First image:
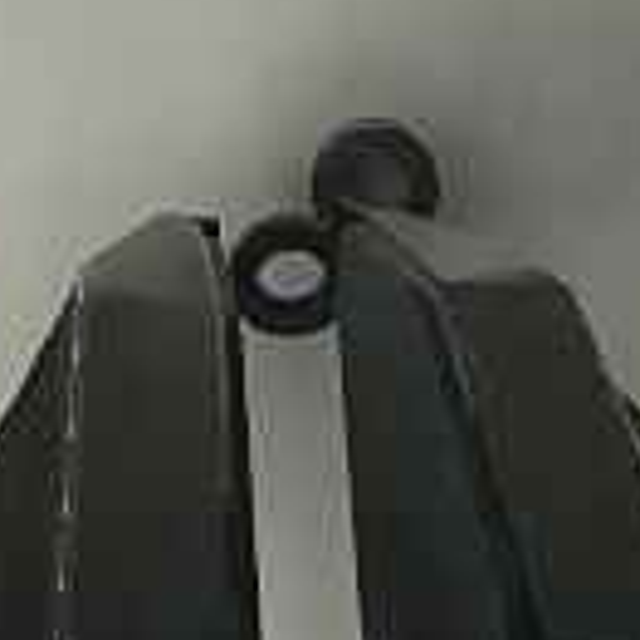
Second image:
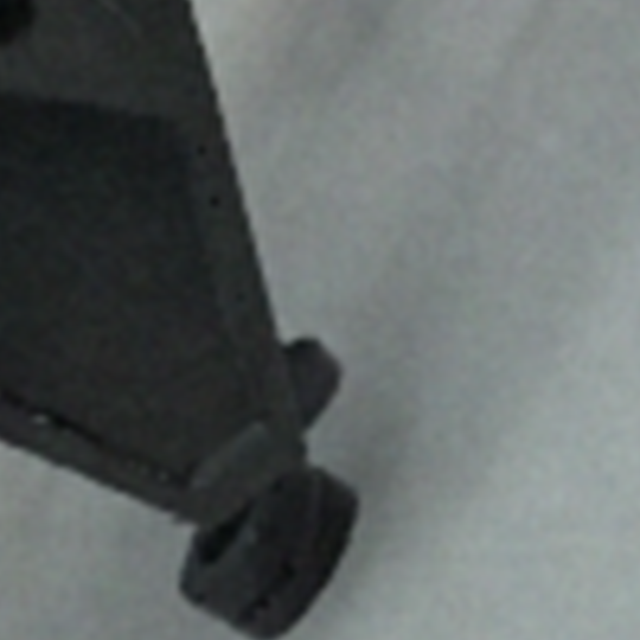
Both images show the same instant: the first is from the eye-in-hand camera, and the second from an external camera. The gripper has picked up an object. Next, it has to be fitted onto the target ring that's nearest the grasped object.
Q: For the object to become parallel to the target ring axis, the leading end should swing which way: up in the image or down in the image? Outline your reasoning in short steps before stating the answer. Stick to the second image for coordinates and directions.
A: Leading end at [271, 434]
10 mm back along its center line: [126, 292]
If it were straight, that would be at [94, 336]
The difference has a component of 54.1 px up in the image
At about 21.1 px/mm, that's 54.1 / 21.1 = 2.6 mm
Its rear end leans asin(2.6 / 10) = 15° that way, so its leading end points down in the image
Answer: up

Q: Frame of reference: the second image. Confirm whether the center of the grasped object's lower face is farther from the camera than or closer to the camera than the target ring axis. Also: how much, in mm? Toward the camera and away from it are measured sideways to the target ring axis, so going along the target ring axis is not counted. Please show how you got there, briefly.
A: The second image: leading end at [271, 434], target ring at [228, 521]
The first image: leading end at [289, 268], target ring at [375, 191]
Let g be the gap along the axis, d the offset away from the second image's camera, and s the offset downward in the second image
s ≈ -4.8 mm
In the second image it looks 0.3 mm out along the axis: 0.96 g + 0.29 d = 0.3
In the first image it looks -7.8 mm across the axis (right is positive): 0.96 d + 0.29 s = -7.8
Solving: g = 2.3 mm, d = -6.7 mm
Answer: closer, 6.7 mm
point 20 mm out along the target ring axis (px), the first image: [400, 258]
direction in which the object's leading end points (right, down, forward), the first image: [0.01, -0.45, 0.89]
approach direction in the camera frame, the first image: [0.06, -0.21, 0.98]
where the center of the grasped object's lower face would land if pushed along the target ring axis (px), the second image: [313, 457]
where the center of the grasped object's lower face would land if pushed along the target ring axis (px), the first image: [289, 260]

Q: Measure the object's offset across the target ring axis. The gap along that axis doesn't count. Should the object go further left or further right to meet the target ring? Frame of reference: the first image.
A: right

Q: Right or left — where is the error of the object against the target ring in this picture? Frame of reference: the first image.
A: Left
